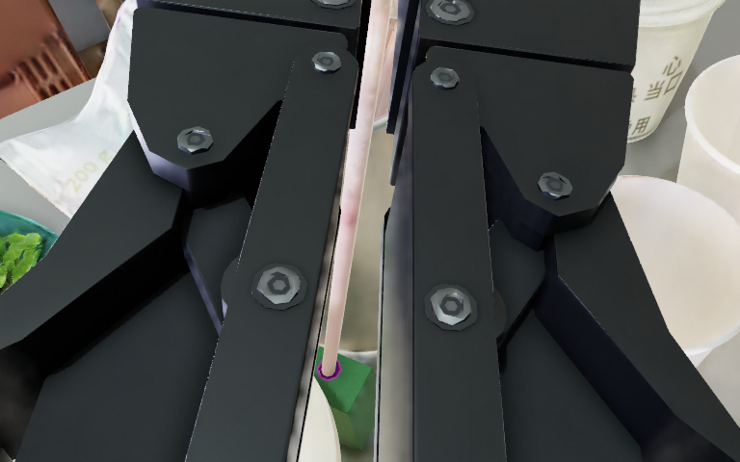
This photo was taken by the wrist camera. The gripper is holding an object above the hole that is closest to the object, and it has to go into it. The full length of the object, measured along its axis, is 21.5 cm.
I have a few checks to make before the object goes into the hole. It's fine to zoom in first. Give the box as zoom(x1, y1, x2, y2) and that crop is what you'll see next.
zoom(280, 310, 380, 410)
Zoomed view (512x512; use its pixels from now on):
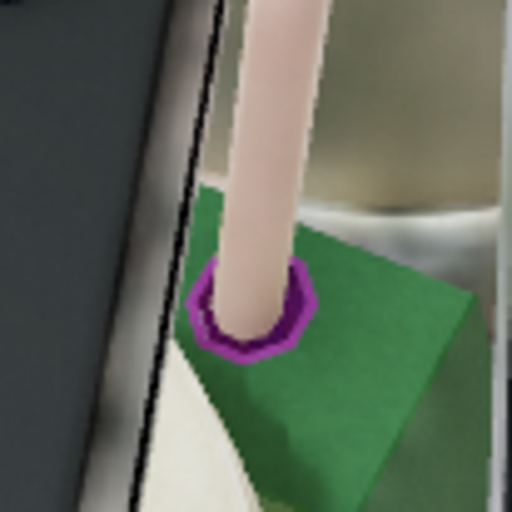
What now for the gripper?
Swing the object's rear end 12° left and 5° to the far side, pivoting on its bottom. Shift the object 1 mm to the far side. Then guide it straight in.
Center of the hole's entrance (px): (251, 302)
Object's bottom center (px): (246, 311)
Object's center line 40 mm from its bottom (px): (279, 71)
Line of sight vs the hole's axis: 28°
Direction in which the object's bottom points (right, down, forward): [-0.11, 0.60, 0.79]
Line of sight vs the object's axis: 26°
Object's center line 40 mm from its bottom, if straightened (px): (159, 66)
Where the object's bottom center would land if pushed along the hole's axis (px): (249, 319)
